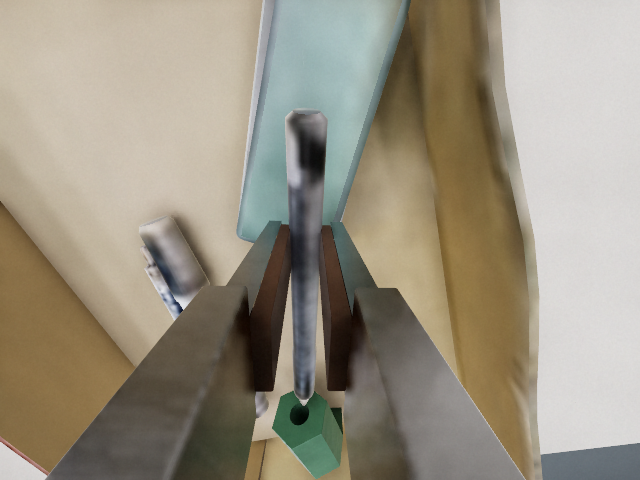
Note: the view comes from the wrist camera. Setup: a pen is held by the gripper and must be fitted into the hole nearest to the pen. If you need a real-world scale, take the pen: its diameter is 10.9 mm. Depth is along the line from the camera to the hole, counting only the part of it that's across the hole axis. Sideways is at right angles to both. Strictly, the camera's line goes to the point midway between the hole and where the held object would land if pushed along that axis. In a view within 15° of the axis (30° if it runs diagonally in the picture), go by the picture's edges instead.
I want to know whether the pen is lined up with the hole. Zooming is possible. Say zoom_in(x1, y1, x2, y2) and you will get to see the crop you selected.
zoom_in(260, 340, 360, 440)
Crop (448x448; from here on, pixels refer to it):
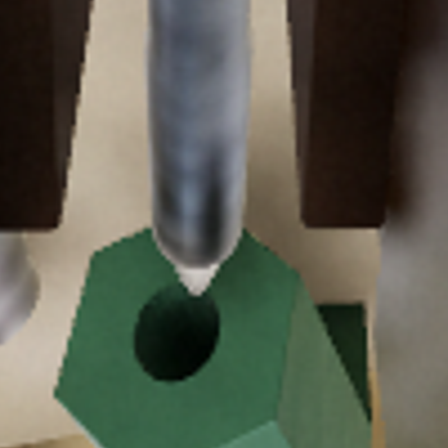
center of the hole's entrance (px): x=176, y=331
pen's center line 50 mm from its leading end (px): x=198, y=94
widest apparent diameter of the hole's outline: 103 px
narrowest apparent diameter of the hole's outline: 83 px
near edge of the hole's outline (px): x=200, y=370
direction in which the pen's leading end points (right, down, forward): [-0.04, 0.79, 0.61]
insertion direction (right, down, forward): [0.23, 0.79, 0.56]
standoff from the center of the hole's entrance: 0.1 cm
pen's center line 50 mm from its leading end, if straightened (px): x=73, y=80
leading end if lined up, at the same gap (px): x=174, y=327
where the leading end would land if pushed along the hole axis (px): x=198, y=294
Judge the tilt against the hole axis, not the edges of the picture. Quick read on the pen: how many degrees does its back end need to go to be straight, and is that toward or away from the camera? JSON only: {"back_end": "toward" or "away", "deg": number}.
{"back_end": "away", "deg": 11}
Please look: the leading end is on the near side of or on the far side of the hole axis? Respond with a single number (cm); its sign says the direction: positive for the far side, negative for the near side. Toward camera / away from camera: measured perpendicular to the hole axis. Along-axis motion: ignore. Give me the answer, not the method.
0.2
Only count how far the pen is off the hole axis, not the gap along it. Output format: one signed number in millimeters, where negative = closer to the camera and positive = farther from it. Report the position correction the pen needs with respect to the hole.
-2
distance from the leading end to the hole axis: 0.5 cm
